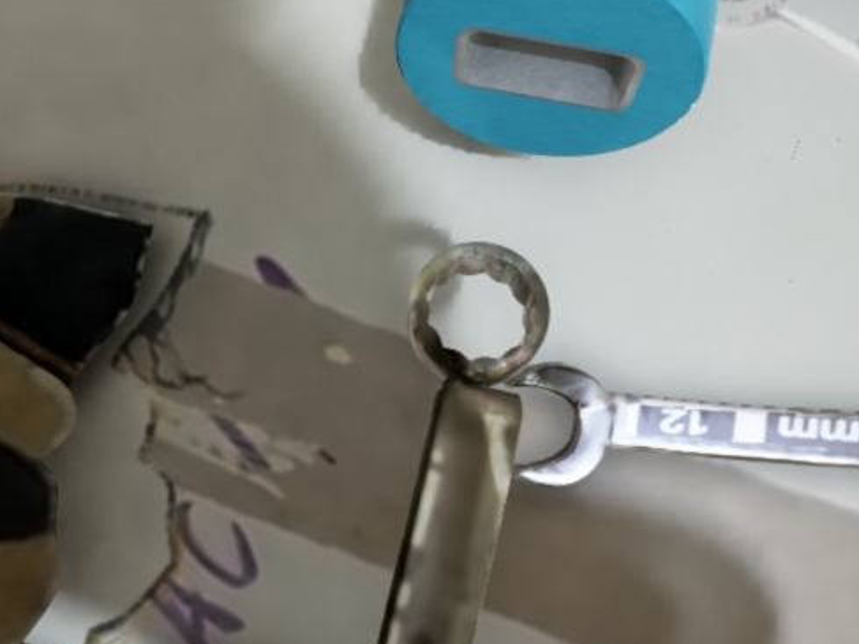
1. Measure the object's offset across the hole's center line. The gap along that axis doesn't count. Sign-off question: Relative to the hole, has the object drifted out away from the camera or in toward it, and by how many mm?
Out away from the camera, 1.9 mm

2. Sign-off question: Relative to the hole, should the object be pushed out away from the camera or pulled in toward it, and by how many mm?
In toward the camera, 1.9 mm

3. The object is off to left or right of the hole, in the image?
Left

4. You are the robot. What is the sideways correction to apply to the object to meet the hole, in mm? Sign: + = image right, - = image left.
+3.2 mm

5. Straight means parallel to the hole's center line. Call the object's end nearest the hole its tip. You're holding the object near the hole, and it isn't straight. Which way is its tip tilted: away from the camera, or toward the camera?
toward
